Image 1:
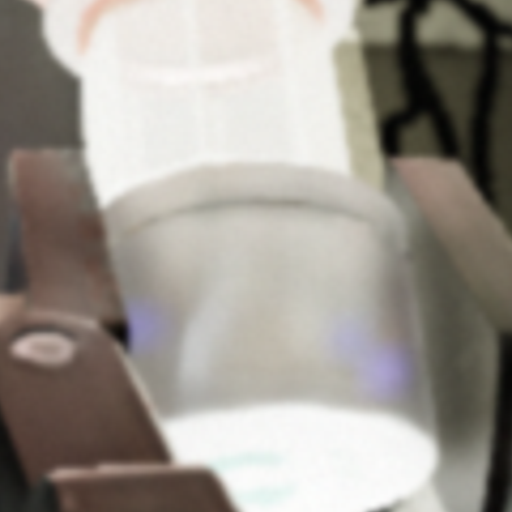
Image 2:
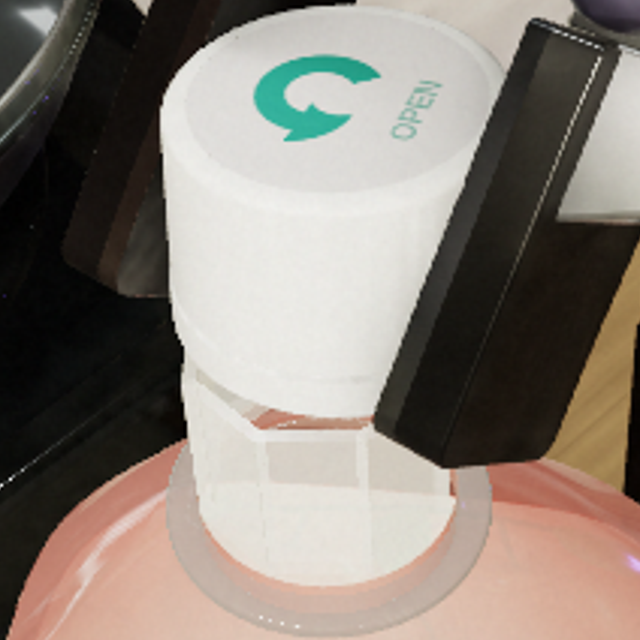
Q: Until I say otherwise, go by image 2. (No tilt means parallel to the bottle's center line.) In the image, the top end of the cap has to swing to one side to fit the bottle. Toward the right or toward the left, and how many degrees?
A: Toward the left, 1.8°

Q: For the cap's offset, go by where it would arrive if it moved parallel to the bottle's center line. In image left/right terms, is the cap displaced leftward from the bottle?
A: No

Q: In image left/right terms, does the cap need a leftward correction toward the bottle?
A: Yes

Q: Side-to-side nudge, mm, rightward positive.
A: -2.6 mm

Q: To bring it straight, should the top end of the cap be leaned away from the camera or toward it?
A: Lean it 4.0 degrees toward the camera.

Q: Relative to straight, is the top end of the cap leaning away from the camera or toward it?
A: It leans 4.0 degrees away from the camera.

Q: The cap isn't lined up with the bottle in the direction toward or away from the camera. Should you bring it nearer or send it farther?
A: Nearer
